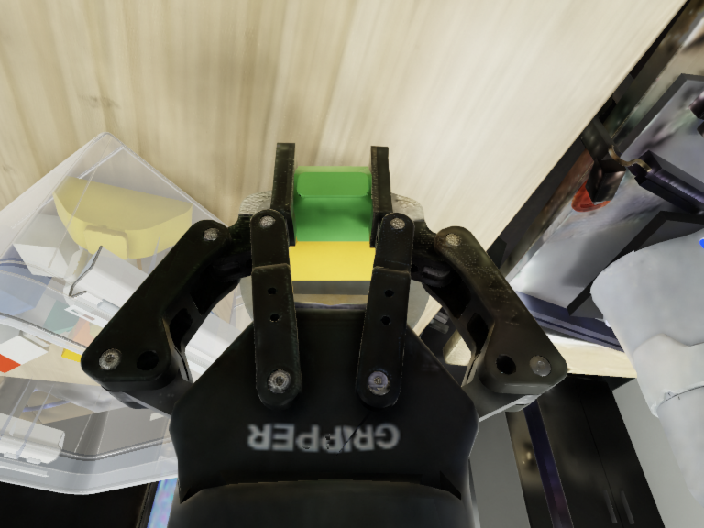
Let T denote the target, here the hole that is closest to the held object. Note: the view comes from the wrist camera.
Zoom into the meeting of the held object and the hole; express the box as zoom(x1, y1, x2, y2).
zoom(220, 130, 420, 330)
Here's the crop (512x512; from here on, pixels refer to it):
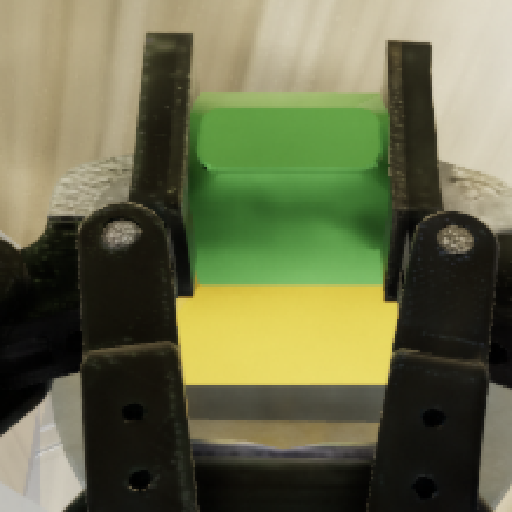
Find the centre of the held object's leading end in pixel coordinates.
(296, 314)
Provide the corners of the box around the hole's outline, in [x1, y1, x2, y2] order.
[149, 283, 442, 423]
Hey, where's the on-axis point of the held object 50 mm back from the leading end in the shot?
(291, 200)
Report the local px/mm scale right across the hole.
4.4
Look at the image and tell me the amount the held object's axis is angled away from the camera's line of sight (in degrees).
23 degrees
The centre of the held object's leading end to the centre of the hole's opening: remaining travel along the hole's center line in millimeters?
15 mm
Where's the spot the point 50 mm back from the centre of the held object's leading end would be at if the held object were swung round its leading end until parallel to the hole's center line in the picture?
(294, 202)
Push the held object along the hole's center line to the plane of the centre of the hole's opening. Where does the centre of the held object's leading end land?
(296, 340)
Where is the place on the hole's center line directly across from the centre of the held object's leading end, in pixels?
(297, 327)
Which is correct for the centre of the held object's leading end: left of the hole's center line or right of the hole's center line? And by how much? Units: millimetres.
0 mm
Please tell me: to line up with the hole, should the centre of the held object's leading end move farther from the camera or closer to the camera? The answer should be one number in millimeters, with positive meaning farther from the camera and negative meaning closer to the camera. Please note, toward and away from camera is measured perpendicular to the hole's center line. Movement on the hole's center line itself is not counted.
-3
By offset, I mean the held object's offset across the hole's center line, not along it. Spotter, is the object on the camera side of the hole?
No
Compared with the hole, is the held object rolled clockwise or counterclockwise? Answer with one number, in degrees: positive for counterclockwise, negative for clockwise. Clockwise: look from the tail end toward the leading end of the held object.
1
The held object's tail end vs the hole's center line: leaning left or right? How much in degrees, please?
left, 1 degree
